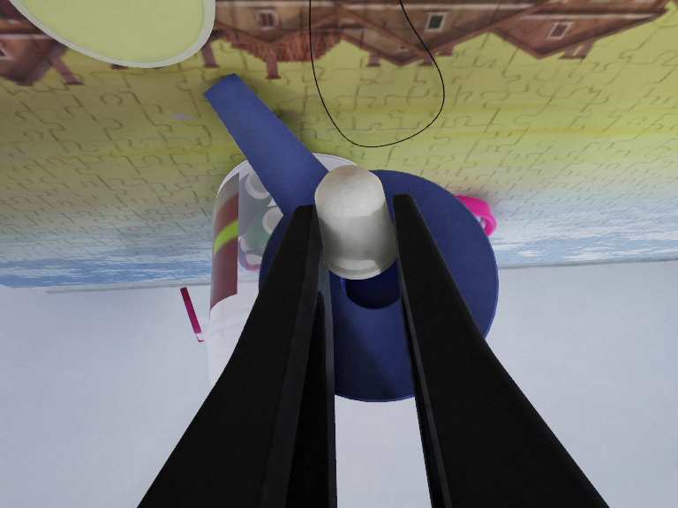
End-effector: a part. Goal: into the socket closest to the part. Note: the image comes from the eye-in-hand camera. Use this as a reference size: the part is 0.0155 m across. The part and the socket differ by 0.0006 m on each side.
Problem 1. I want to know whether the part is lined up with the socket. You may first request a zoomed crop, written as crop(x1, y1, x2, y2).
crop(260, 170, 480, 390)
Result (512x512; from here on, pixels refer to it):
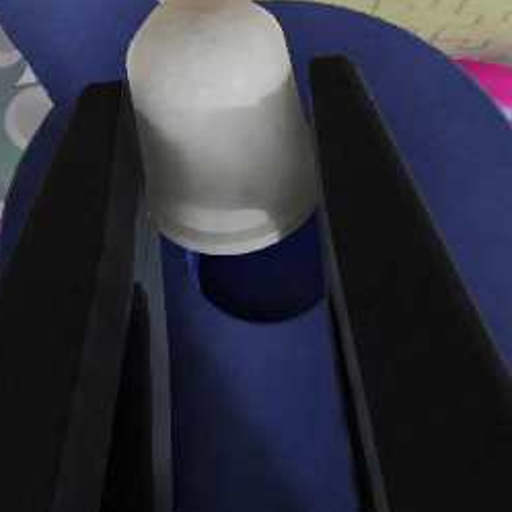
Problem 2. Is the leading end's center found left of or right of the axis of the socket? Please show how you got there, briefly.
Leading end at x=231, y=178, socket at x=264, y=245
Gap along the axis ≈ 23.4 mm
Pushed straight in, it lands at x=249, y=248
Its miss has a component of 14.9 px left
Scale that way ≈ 9.39 px/mm
Offset = 14.9 / 9.39 = 1.6 mm
Answer: Left
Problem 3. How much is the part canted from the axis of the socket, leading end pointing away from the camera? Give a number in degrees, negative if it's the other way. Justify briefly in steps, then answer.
Leading end at x=231, y=178
10 mm back along its center line: x=214, y=98
If it were straight, that would be at x=221, y=135
The difference has a component of 40.4 px away from the camera
At about 12.2 px/mm, that's 40.4 / 12.2 = 3.3 mm
Its rear end leans asin(3.3 / 10) = 19° that way, so its leading end points towards the camera
Answer: -19
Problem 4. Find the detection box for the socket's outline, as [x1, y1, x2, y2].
[186, 170, 344, 324]
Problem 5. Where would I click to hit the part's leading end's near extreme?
x=248, y=253
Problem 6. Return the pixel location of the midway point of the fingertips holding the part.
x=222, y=105
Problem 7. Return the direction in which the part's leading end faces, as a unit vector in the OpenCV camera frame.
[0.18, 0.60, 0.78]
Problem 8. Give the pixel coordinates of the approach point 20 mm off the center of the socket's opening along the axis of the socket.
x=252, y=186
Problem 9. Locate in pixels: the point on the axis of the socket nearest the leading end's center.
x=250, y=174
